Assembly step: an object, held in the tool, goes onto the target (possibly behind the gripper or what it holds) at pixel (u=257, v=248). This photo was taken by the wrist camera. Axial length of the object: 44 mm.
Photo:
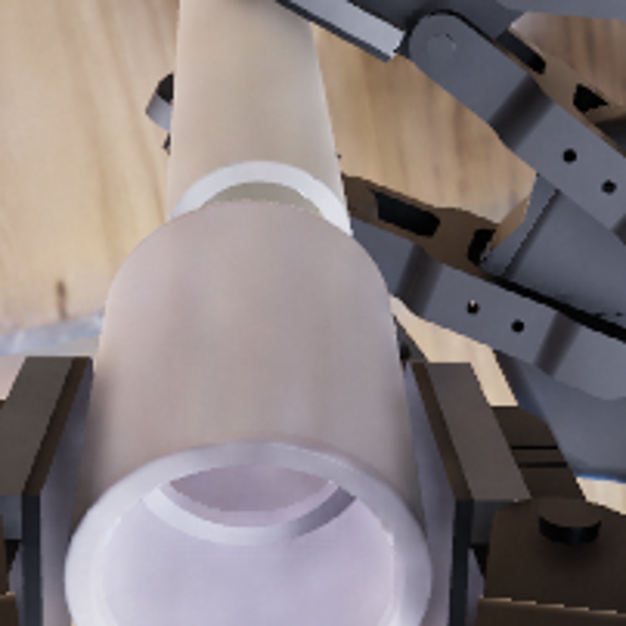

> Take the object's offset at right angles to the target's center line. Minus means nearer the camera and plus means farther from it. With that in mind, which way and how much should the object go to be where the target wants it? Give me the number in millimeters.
+7.7 mm

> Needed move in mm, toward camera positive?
-7.7 mm

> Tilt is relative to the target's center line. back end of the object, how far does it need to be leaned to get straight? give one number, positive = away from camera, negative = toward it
-3°

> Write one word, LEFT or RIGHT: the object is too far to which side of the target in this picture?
LEFT
